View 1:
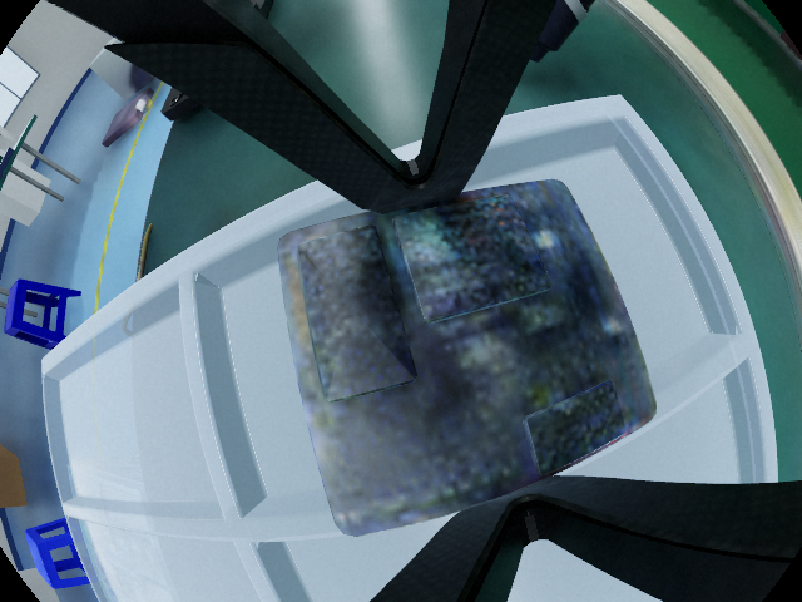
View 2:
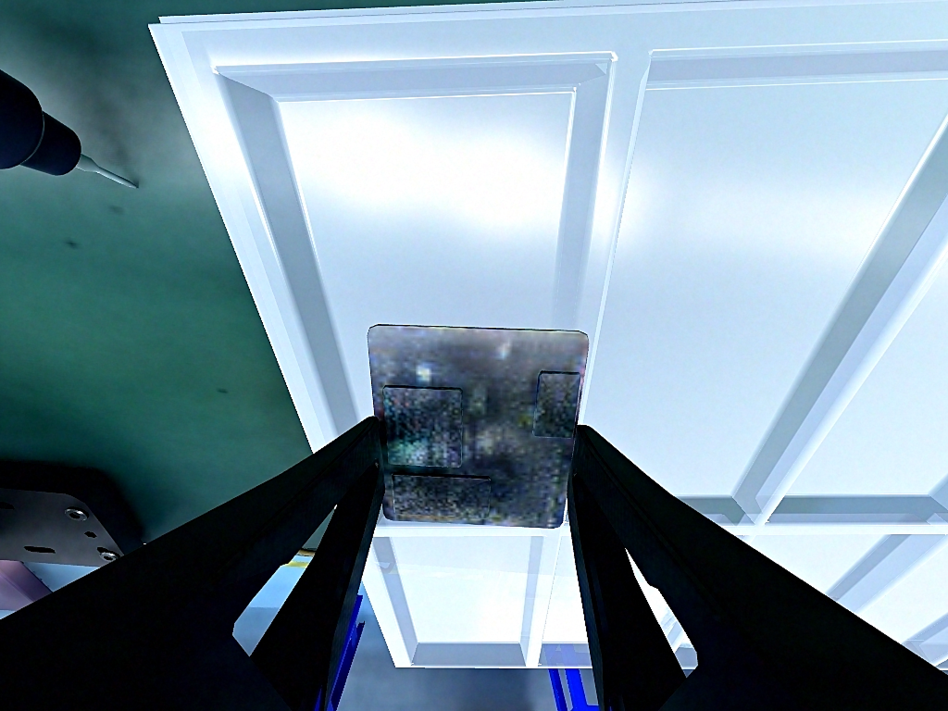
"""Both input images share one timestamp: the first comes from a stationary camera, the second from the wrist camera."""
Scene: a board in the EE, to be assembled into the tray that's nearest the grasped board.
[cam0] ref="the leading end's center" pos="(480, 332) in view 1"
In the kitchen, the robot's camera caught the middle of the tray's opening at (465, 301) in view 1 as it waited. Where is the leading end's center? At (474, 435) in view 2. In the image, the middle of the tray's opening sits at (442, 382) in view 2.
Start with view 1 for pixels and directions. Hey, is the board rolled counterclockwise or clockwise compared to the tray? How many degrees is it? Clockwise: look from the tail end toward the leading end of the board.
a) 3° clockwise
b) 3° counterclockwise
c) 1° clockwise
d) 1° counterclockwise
a

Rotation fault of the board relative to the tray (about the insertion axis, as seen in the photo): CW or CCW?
CW

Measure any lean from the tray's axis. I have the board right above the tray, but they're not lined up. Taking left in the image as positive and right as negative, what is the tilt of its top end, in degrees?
-10°

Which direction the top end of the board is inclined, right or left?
It is inclined to the right.

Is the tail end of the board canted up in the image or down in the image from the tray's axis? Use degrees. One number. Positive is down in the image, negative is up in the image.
-5

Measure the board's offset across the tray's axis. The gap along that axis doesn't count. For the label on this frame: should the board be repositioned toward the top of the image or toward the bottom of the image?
Top

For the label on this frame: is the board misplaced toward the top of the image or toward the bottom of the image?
Bottom
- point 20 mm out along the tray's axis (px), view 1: (467, 276)
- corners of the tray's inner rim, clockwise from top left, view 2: (216, 71), (614, 56), (547, 527), (365, 528)
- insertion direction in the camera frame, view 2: [0.01, -0.52, 0.85]
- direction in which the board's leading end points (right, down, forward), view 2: [0.04, -0.34, 0.94]
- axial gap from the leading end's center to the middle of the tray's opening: 24 mm
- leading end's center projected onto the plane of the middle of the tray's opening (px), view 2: (475, 386)
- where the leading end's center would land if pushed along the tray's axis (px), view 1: (474, 346)

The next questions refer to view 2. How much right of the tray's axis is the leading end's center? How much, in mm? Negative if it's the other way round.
12

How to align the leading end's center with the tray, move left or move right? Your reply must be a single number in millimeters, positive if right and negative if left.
-12
